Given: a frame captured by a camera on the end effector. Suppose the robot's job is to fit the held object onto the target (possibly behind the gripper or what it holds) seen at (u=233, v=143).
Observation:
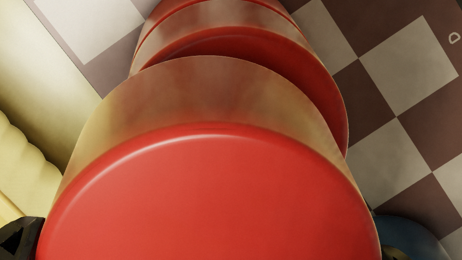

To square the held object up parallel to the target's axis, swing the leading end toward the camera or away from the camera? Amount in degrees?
1 deg away
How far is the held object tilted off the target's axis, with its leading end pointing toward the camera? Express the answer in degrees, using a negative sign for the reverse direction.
1
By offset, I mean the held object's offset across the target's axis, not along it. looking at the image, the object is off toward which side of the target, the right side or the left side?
the left side
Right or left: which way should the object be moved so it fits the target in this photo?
right
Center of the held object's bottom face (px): (206, 179)
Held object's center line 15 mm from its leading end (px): (207, 217)
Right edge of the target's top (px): (350, 130)
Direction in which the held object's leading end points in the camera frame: [-0.05, -0.33, 0.94]
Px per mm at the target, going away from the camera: 4.0
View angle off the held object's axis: 27 deg
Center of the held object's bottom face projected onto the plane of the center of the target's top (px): (204, 145)
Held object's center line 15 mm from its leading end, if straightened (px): (208, 215)
